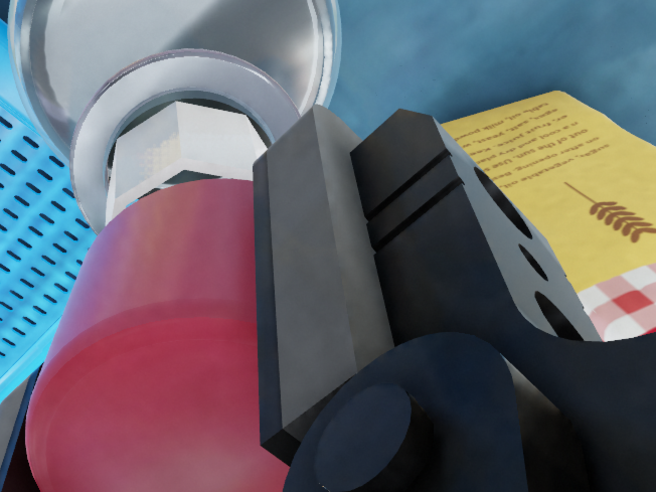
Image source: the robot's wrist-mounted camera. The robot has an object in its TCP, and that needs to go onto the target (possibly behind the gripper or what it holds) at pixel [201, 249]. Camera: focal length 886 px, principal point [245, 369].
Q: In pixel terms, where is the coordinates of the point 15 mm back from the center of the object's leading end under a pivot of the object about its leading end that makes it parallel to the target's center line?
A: [244, 425]
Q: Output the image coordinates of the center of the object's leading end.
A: [229, 321]
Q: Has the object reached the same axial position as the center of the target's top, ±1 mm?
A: No
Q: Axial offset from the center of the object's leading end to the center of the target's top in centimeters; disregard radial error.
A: 2.6 cm
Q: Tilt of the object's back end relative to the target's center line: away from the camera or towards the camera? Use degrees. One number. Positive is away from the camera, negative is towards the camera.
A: -1
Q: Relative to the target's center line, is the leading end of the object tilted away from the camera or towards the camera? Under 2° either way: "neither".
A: neither
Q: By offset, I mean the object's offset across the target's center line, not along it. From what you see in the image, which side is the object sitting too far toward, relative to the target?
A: The right
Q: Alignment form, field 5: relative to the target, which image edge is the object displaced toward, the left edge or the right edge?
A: Right edge
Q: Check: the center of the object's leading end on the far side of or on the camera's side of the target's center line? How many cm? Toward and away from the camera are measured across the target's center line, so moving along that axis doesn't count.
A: 0.7 cm to the camera's side
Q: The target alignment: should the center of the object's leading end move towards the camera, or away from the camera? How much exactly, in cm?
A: 0.7 cm away
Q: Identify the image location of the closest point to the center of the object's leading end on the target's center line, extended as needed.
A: [216, 378]
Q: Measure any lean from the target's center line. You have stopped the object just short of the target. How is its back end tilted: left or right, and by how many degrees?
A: Left, 9°
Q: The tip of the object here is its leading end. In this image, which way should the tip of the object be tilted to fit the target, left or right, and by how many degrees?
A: Left, 9 degrees
